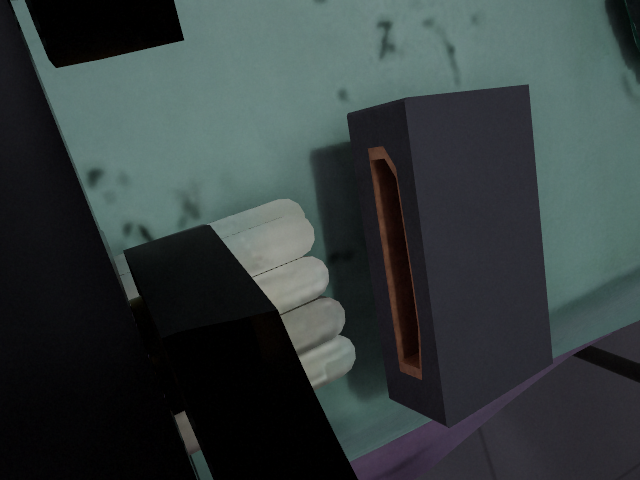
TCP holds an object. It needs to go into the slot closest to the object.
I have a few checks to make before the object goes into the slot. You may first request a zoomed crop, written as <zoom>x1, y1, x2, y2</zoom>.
<zoom>160, 70, 490, 400</zoom>
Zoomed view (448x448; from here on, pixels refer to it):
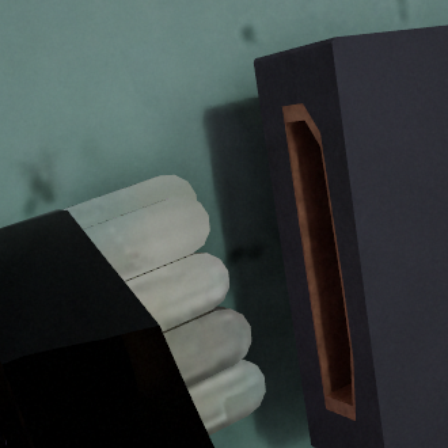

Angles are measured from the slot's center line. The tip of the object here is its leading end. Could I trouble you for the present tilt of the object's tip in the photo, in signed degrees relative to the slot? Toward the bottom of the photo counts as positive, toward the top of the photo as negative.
-4°

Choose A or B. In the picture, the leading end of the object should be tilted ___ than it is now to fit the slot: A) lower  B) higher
A

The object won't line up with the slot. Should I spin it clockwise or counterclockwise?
Spin it 7° clockwise.

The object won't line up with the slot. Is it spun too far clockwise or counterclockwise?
It's spun 7° too far counterclockwise.

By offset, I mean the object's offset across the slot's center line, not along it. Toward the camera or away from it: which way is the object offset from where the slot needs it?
Away

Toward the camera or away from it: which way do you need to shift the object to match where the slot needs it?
Toward

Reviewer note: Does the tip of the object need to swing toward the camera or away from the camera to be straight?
The tip needs to swing 11° away from the camera.

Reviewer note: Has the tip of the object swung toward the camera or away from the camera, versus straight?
The tip has swung 11° toward the camera.
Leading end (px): [231, 286]
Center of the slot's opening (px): [322, 266]
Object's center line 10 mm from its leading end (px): [180, 308]
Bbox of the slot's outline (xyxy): [286, 120, 351, 405]
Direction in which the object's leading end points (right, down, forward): [0.87, -0.34, 0.36]
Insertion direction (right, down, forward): [0.82, -0.23, 0.52]
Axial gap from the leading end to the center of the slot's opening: 8.1 mm
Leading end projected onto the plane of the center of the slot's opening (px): [267, 274]
